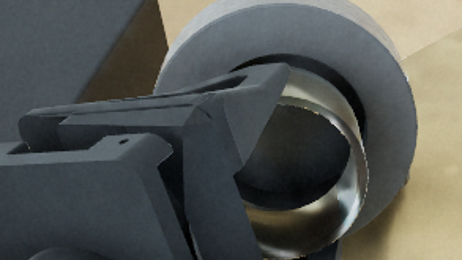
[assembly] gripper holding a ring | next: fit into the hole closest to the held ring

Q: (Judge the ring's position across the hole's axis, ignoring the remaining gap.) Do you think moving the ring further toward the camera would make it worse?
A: Yes
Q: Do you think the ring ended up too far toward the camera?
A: Yes
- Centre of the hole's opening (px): x=283, y=133
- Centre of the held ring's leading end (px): x=276, y=144
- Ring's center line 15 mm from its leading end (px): x=277, y=162
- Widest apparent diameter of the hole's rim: 169 px
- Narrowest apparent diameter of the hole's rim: 154 px
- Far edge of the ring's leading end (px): x=275, y=219
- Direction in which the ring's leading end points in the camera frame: [-0.07, -0.37, 0.93]
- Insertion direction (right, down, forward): [-0.05, -0.39, 0.92]
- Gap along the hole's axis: 12 mm
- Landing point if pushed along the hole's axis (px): x=277, y=130
